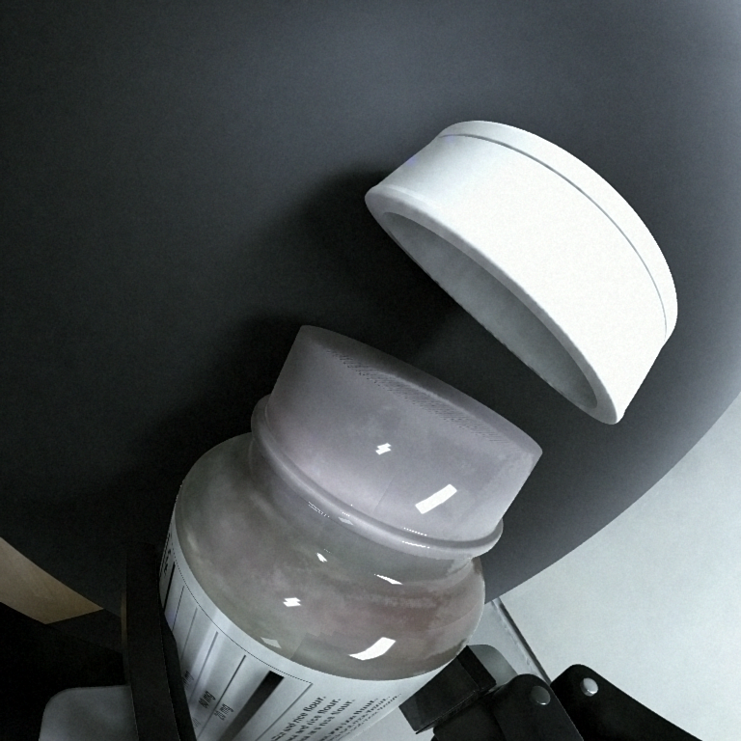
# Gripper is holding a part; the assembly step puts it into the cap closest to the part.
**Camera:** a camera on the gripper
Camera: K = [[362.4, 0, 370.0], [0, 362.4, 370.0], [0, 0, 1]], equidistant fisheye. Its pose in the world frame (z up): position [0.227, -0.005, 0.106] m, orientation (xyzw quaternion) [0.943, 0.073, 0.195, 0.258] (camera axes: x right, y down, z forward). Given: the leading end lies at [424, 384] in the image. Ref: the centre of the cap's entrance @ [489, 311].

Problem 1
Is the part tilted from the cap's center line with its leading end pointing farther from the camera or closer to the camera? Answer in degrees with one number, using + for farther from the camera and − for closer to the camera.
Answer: +1
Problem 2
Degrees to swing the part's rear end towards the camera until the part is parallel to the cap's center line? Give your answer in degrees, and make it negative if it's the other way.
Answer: -1
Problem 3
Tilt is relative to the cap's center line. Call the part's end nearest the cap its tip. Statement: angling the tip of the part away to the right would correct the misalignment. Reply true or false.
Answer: true
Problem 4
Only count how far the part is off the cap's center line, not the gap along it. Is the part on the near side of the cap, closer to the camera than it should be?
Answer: No
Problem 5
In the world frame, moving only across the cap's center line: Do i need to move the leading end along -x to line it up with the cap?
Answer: Yes
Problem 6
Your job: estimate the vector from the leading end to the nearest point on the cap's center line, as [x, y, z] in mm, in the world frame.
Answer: [-1.1, 0.6, 1.0]
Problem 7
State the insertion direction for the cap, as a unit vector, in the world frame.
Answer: [0.49, 0.87, 0.00]
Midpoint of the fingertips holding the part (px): [268, 584]
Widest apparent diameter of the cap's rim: 289 px
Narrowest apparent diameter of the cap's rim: 44 px
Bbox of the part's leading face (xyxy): [301, 325, 542, 454]
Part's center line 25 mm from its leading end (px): [344, 529]
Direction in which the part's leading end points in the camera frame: [0.44, -0.89, -0.15]
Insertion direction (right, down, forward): [0.65, -0.73, -0.20]
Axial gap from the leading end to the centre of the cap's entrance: 13 mm
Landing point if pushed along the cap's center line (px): [489, 313]
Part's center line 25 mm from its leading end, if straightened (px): [310, 501]
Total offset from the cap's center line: 2 mm
